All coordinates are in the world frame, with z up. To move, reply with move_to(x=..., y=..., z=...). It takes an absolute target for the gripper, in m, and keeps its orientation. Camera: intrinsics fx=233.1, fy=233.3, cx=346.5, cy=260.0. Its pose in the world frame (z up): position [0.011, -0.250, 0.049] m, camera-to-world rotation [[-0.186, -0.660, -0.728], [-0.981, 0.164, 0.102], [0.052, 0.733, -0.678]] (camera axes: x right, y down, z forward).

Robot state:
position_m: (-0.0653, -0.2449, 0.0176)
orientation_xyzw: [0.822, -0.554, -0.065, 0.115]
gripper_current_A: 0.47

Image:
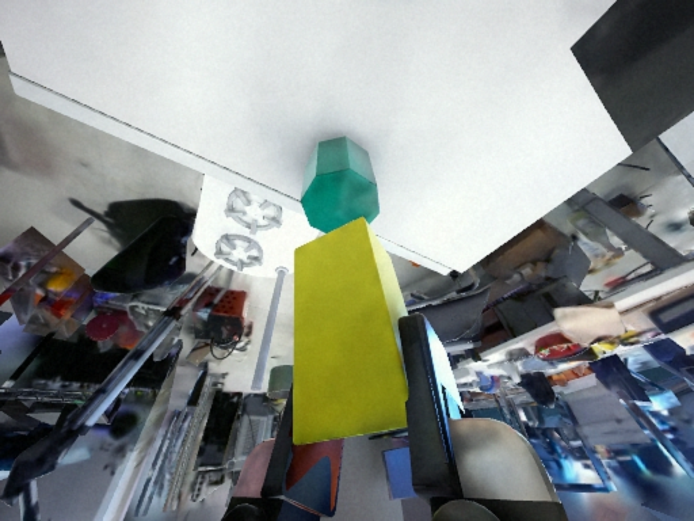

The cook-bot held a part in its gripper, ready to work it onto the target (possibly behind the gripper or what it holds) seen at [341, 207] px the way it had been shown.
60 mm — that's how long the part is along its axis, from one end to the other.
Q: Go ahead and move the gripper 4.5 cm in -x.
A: move_to(x=-0.1103, y=-0.2449, z=0.0176)

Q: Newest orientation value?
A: [0.822, -0.554, -0.065, 0.115]
